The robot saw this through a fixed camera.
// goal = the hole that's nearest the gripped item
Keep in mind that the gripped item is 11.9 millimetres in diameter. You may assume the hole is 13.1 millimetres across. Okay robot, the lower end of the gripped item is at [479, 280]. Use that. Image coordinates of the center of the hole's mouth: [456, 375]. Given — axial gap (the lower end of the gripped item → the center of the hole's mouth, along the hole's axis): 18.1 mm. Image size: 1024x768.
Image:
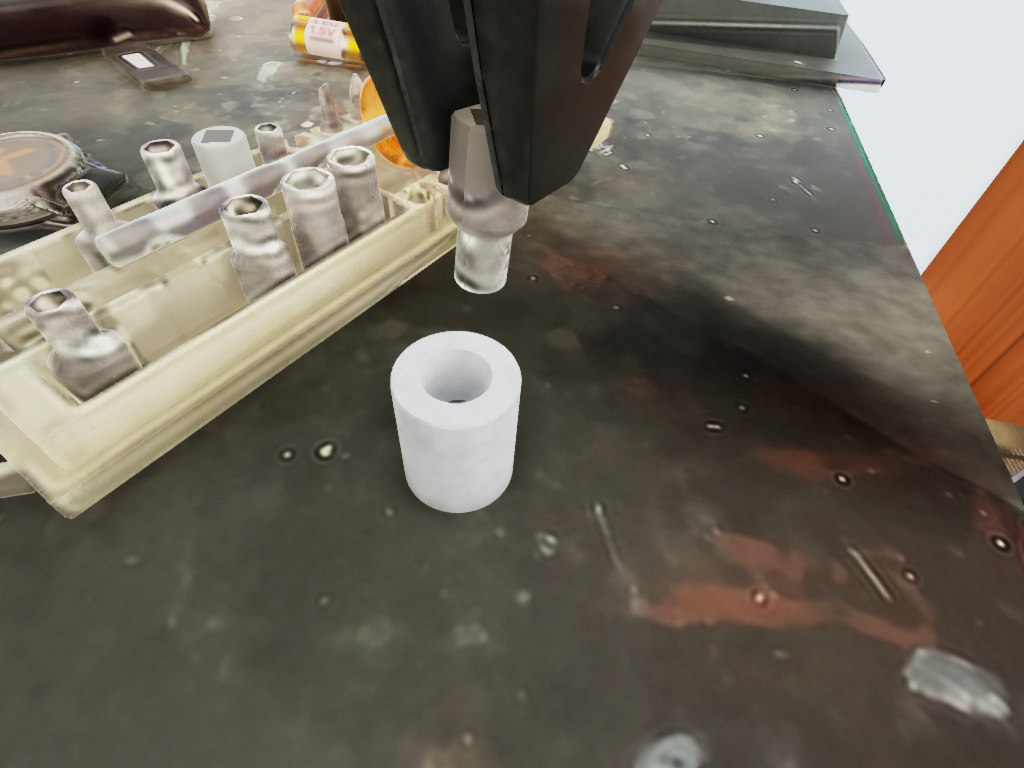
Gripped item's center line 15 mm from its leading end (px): [489, 191]
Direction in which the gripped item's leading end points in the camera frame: [-0.13, 0.73, 0.67]
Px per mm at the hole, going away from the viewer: 4.1
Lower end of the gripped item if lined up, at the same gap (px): [453, 297]
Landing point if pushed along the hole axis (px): [478, 357]
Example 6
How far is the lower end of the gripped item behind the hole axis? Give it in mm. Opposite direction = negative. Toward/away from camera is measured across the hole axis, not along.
4.3
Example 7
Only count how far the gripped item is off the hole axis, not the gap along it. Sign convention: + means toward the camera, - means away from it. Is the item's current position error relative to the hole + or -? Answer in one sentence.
The error is -.
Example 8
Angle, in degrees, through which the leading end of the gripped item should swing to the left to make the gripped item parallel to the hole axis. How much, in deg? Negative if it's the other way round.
-4.7
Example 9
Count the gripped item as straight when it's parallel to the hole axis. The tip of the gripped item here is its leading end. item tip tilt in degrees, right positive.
-4.7
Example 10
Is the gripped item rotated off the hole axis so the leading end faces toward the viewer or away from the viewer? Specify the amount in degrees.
Toward, 5.5°
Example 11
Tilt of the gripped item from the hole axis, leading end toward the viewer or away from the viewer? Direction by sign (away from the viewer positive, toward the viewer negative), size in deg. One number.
-5.5
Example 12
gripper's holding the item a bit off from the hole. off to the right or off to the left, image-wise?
to the right
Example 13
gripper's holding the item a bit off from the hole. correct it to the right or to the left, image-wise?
to the left
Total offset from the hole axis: 6.0 mm
